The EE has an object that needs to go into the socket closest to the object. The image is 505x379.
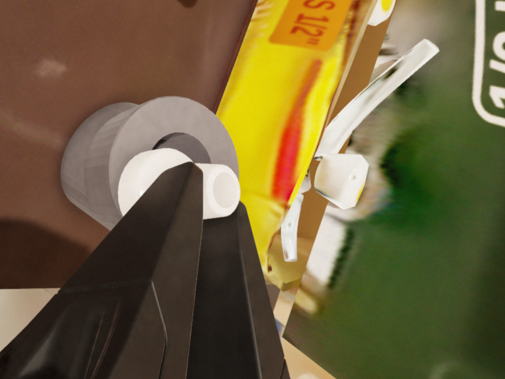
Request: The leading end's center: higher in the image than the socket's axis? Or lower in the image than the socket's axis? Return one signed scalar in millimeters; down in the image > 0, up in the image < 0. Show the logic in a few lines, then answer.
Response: Leading end at (152, 193), socket at (181, 170)
Gap along the axis ≈ 10.2 mm
Pushed straight in, it lands at (137, 192)
Its miss has a component of 20.4 px down in the image
Scale that way ≈ 3.09 px/mm
Offset = 20.4 / 3.09 = 6.6 mm
Final answer: 6.6
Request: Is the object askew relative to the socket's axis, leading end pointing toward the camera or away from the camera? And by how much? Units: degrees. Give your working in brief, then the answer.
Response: If it were straight, the object would be seen about 28° from end-on
It's seen about 38° from end-on
Its back end leans 38 - 28 = 10° away from the camera, so its leading end points toward the camera
Final answer: Toward, 10°
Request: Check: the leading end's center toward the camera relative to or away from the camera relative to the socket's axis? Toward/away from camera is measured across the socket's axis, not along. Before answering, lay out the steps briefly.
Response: Leading end at (152, 193), socket at (181, 170)
Gap along the axis ≈ 10.2 mm
Pushed straight in, it lands at (137, 192)
Its miss has a component of 45.0 px toward the camera
Scale that way ≈ 2.66 px/mm
Offset = 45.0 / 2.66 = 16.9 mm
Final answer: Toward
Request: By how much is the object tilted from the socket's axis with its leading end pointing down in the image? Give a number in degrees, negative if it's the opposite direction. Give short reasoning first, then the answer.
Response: Leading end at (152, 193)
20 mm back along its center line: (200, 191)
If it were straight, that would be at (190, 193)
The difference has a component of 1.6 px up in the image
At about 4.07 px/mm, that's 1.6 / 4.07 = 0.4 mm
Its back end leans asin(0.4 / 20) = 1° that way, so its leading end points down in the image
Final answer: 1
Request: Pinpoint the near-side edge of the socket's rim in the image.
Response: (147, 171)
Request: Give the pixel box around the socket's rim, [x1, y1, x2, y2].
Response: [147, 132, 212, 209]
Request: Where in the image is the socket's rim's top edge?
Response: (179, 132)
